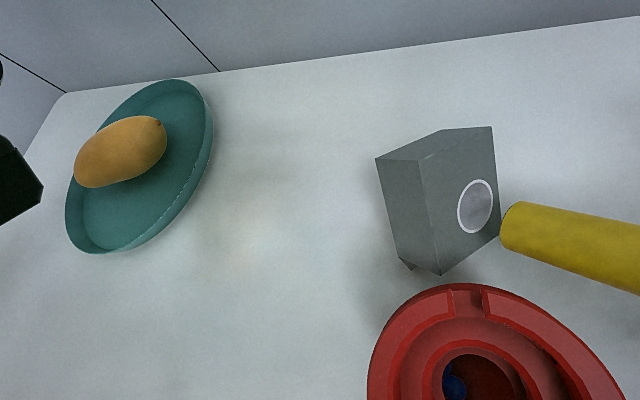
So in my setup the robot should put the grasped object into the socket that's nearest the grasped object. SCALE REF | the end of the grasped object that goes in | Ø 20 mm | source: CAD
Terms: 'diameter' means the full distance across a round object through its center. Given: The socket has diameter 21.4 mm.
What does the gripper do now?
Tilt the grasped object's back end 4° toward the top of the picture, pivoting on its leading end. Shift the grasped object 4.3 mm toward the top of the picture and 0.8 mm to the near side. Then push it straight in.
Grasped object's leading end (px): (514, 224)
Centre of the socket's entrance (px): (475, 206)
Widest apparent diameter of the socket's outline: 49 px
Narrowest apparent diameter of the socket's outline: 30 px
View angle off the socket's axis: 56°
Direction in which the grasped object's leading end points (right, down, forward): [-0.45, -0.21, 0.87]
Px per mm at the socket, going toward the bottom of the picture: 2.3
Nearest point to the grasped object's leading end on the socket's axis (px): (515, 214)
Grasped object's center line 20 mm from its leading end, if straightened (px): (576, 238)
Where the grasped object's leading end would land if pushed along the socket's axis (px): (474, 216)
